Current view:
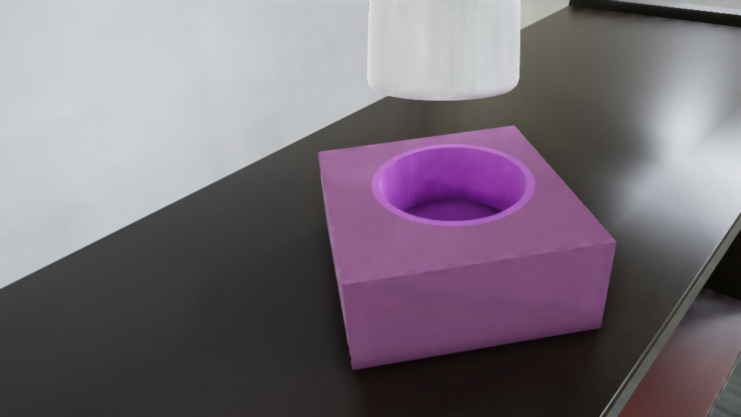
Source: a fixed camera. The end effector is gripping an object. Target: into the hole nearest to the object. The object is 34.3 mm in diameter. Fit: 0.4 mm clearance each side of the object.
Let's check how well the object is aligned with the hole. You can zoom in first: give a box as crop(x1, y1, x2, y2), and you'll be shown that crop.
crop(250, 0, 590, 340)
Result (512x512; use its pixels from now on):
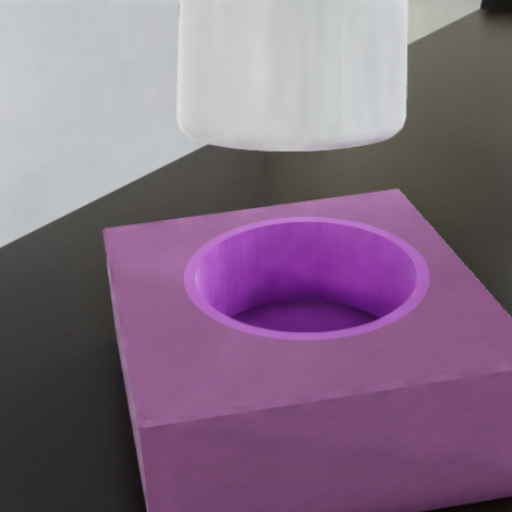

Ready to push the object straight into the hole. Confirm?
Not yet. Tilt the object's back end 11 deg toward the camera, pivoting on its lower end. Move the object 2 mm right and 5 mm toward the camera. Then slide it straight in.
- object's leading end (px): (289, 132)
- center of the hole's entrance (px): (304, 271)
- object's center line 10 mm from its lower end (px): (290, 65)
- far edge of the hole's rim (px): (303, 221)
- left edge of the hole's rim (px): (195, 272)
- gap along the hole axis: 22 mm
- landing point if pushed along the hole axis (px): (290, 255)
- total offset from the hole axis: 6 mm
